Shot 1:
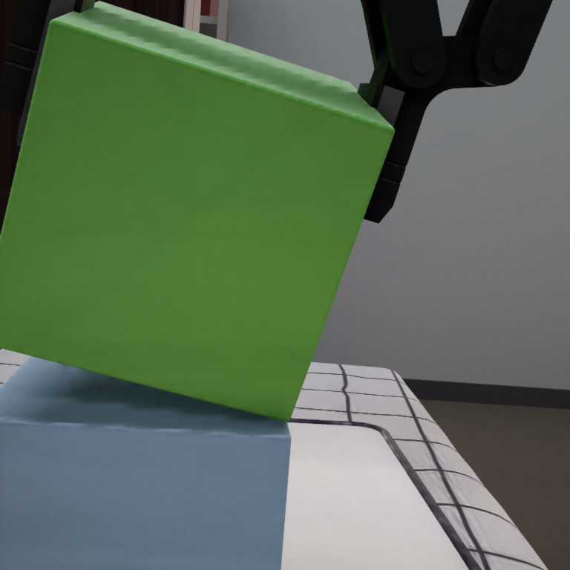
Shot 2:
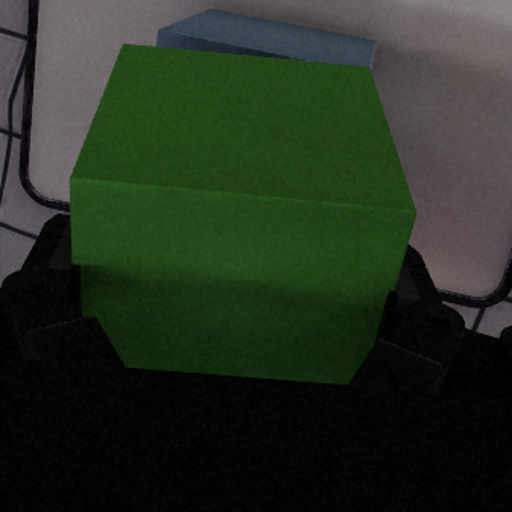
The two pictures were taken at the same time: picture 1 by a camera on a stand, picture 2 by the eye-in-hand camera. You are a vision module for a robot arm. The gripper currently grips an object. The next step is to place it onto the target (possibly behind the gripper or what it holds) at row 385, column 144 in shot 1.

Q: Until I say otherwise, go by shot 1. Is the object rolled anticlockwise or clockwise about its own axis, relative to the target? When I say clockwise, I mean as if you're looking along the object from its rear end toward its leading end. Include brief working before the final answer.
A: Across its leading end, its midline runs from (10, 287) to (280, 360)
Matched to the target, that would run from (11, 285) to (281, 362)
So it's rolled about 3° anticlockwise
=> anticlockwise

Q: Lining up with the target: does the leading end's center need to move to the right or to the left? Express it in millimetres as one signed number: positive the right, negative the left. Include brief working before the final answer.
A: Leading end at (149, 325), target at (144, 385)
Gap along the axis ≈ 15.0 mm
Pushed straight on, it lands at (145, 381)
Its miss has a component of 0.7 px to the right
Scale that way ≈ 3.92 px/mm
Offset = 0.7 / 3.92 = 0.2 mm
=> -0.2

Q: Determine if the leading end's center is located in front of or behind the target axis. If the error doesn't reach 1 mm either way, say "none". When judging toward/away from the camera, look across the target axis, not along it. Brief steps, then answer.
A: Shot 1: leading end at (149, 325), target at (144, 385)
Shot 2: leading end at (235, 156), target at (243, 153)
Let g be the gap along the axis, d the offset away from shot 1's camera, and s the offset to the right in shot 1
s ≈ 0.2 mm
In shot 1 it looks 15.4 mm out along the axis: 0.97 g + 0.24 d = 15.4
In shot 2 it looks 2.2 mm out along the axis: 0.35 g - 0.83 d - 0.43 s = 2.2
Solving: g = 15.0 mm, d = 3.6 mm
=> behind

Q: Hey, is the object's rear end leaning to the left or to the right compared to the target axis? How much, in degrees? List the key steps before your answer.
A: Leading end at (149, 325)
50 mm back along its center line: (203, 140)
If it were straight, that would be at (161, 129)
The difference has a component of 41.7 px to the right
At about 4.1 px/mm, that's 41.7 / 4.1 = 10.2 mm
Its rear end leans asin(10.2 / 50) = 12° that way, so its leading end points to the left
=> 12° right

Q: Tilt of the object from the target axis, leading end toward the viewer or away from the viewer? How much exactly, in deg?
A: 14° away

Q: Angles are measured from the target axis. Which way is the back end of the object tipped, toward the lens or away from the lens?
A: Toward the lens

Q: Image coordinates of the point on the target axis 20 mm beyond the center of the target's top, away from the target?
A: (149, 308)

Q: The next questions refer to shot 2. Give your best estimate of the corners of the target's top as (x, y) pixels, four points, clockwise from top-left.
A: (156, 27), (373, 71), (326, 272), (131, 224)

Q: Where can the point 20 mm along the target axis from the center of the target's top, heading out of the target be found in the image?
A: (230, 172)

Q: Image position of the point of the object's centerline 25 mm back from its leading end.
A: (233, 203)

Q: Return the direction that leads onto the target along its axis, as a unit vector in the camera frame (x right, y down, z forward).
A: [0.21, -0.29, 0.93]

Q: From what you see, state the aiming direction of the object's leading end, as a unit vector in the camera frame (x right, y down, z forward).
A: [0.02, -0.52, 0.85]

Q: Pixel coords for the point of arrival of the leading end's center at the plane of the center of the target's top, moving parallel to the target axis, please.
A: (245, 143)

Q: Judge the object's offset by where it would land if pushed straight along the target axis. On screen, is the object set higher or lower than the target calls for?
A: higher
